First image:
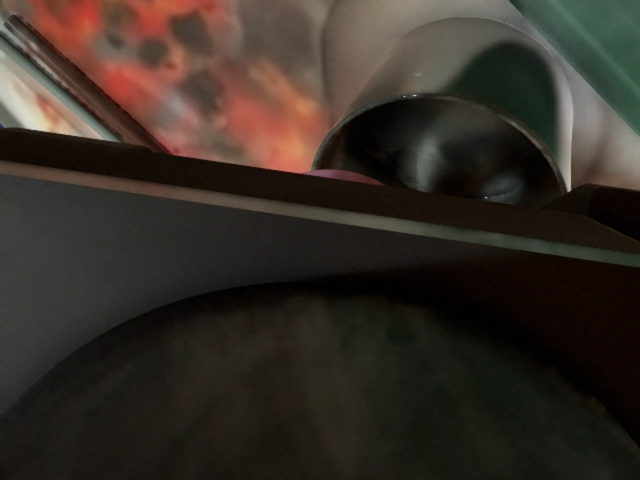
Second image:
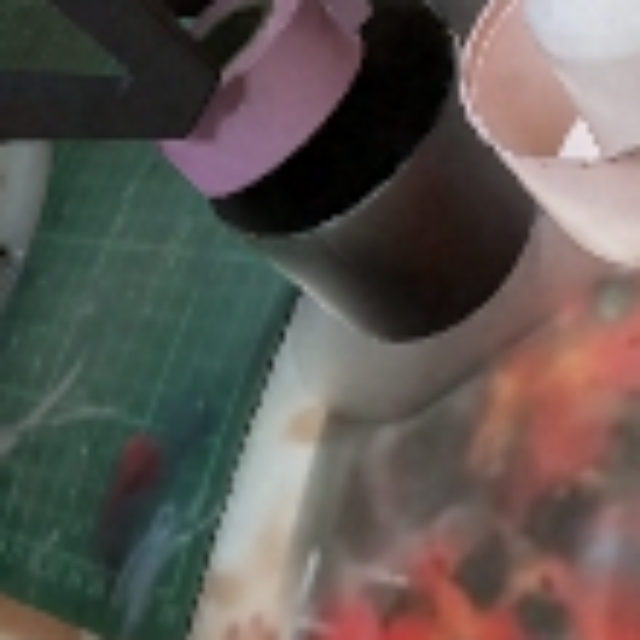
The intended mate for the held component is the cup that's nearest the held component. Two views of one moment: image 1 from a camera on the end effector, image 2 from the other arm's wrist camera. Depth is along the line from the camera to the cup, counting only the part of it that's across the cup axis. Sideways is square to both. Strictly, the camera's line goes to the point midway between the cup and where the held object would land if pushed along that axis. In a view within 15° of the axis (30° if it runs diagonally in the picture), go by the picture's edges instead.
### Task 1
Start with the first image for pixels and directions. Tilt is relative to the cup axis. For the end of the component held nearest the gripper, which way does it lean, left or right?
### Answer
right
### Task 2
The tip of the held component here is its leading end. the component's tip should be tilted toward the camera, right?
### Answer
yes
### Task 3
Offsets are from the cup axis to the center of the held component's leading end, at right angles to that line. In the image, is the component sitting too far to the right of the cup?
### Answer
No
